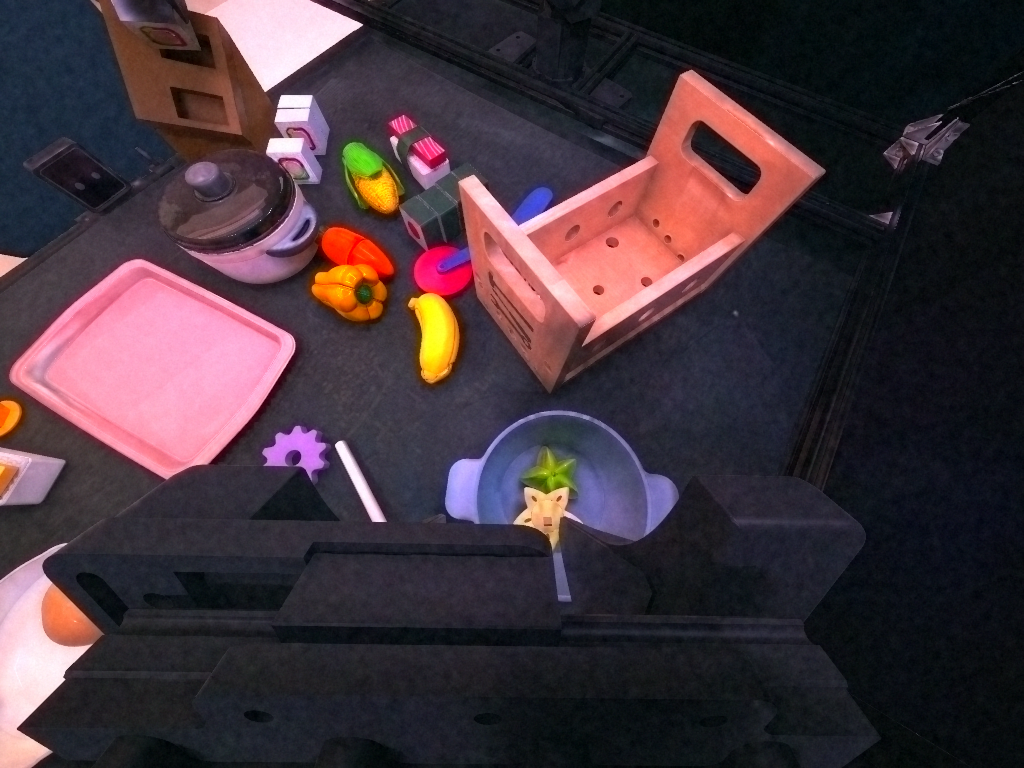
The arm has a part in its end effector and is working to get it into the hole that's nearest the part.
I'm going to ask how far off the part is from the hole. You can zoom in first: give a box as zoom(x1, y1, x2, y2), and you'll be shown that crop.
zoom(110, 0, 270, 160)
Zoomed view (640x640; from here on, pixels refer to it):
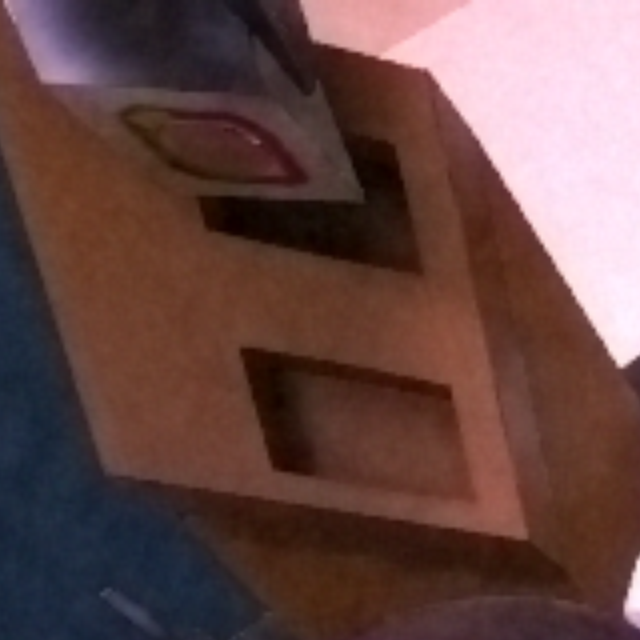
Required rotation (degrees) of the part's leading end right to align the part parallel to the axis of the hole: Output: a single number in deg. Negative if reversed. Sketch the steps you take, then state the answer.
Leading end at (241, 133)
30 mm back along its center line: (148, 37)
If it were straight, that would be at (150, 41)
The difference has a component of 0.4 px left
At about 6.76 px/mm, that's 0.4 / 6.76 = 0.1 mm
Its tail end leans asin(0.1 / 30) = 0° that way
Answer: 0
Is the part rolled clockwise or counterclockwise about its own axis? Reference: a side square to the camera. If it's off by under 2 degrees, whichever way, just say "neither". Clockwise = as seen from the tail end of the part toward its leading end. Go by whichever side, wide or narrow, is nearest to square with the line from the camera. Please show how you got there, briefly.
Across its leading end, its midline runs from (135, 127) to (342, 138)
Square to the camera, that would run from (179, 191) to (301, 75)
So it's rolled about 33° clockwise
Answer: clockwise
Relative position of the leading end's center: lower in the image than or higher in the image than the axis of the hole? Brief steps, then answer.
Leading end at (241, 133), hole at (301, 186)
Gap along the axis ≈ 3.3 mm
Pushed straight in, it lands at (250, 142)
Its miss has a component of 39.2 px up in the image
Scale that way ≈ 6.37 px/mm
Offset = 39.2 / 6.37 = 6.2 mm
Answer: higher
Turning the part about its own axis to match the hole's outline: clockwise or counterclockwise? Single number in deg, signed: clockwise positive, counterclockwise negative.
10
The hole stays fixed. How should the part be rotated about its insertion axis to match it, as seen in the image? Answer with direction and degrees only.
clockwise 10 degrees
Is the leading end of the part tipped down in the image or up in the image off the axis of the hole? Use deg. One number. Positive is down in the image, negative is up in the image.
1
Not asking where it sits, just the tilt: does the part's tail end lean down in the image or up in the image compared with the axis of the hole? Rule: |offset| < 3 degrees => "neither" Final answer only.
neither
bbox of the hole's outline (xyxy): [166, 87, 425, 278]
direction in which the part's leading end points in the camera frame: [-0.35, -0.35, 0.87]
